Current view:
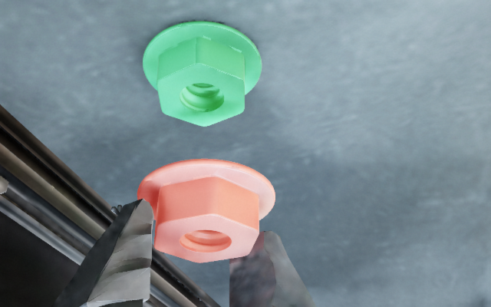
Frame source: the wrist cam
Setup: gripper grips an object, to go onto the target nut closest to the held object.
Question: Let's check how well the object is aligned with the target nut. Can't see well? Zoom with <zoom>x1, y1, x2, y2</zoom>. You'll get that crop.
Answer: <zoom>50, 0, 320, 270</zoom>
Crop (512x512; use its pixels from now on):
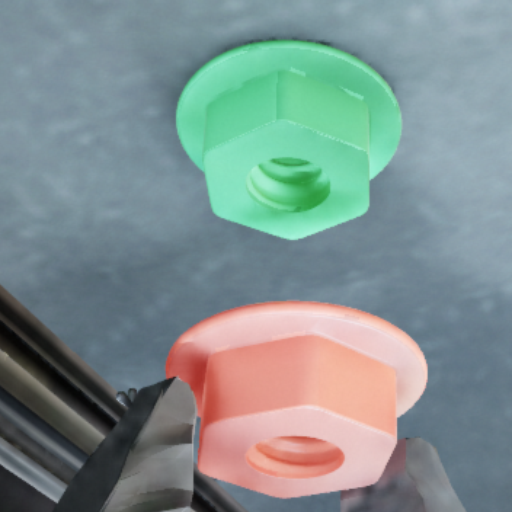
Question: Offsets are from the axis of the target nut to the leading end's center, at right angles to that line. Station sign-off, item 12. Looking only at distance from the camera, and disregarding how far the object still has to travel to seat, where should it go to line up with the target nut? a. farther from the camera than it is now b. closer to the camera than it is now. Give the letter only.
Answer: b
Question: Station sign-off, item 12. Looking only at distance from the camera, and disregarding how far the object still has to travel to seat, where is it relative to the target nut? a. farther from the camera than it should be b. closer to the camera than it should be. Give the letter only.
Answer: a
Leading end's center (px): (297, 370)
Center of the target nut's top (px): (287, 186)
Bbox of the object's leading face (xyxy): [166, 297, 426, 429]
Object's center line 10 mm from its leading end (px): (295, 438)
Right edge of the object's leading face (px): (426, 373)
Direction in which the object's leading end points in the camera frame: [-0.02, -0.82, 0.57]
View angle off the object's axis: 60°
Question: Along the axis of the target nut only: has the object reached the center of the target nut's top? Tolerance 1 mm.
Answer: No
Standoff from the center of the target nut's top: 29.4 mm
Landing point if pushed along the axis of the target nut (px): (301, 199)
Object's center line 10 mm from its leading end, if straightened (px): (296, 438)
